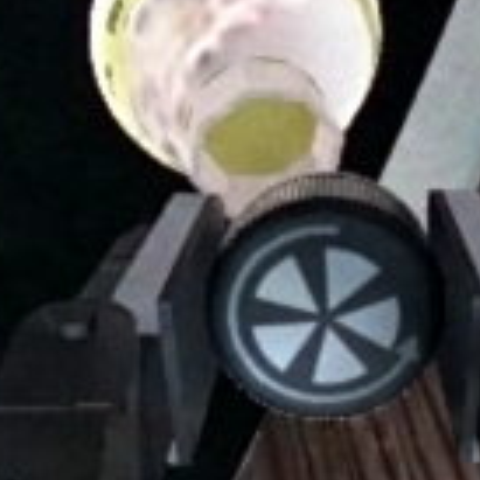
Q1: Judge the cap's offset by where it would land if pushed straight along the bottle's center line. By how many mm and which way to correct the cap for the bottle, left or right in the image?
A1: 3.7 mm left
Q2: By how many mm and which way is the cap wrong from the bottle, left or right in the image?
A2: 3.7 mm right
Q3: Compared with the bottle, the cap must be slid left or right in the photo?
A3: Left
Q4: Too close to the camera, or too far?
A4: Too far.
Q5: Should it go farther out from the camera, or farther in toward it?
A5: Farther in toward the camera, 9.7 mm.
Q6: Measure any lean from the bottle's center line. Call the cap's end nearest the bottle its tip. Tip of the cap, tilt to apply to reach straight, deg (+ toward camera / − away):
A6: 21°
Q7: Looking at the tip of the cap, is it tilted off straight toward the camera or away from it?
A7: Away
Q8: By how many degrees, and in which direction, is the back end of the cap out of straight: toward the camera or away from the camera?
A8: 21°, toward the camera
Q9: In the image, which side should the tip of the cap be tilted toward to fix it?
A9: Left
